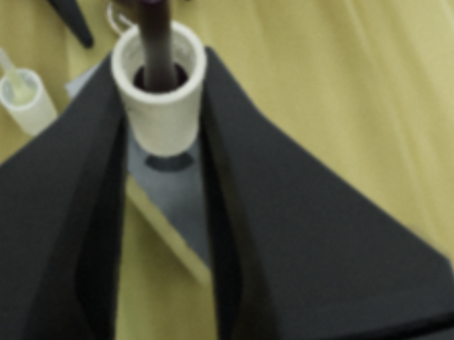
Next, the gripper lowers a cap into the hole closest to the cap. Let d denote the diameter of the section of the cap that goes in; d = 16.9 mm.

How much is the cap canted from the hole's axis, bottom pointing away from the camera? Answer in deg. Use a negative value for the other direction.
1.5
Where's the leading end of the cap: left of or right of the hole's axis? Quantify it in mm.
left, 1 mm
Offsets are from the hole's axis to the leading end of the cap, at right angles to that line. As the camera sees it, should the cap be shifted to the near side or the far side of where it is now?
the near side
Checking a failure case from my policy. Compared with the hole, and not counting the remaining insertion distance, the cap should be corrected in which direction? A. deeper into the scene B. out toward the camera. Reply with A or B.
B
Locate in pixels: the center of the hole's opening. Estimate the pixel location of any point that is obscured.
(168, 140)
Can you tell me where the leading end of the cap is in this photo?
(165, 126)
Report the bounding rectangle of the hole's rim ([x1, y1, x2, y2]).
[134, 109, 203, 172]
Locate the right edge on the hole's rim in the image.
(203, 139)
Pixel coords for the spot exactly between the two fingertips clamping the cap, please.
(162, 68)
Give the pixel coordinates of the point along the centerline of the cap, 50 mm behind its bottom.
(156, 36)
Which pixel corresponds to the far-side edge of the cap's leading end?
(164, 97)
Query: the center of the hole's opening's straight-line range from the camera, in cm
13.9 cm
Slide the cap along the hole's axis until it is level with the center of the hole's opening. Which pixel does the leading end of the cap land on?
(165, 134)
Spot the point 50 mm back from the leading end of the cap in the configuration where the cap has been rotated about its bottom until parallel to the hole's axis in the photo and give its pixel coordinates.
(161, 29)
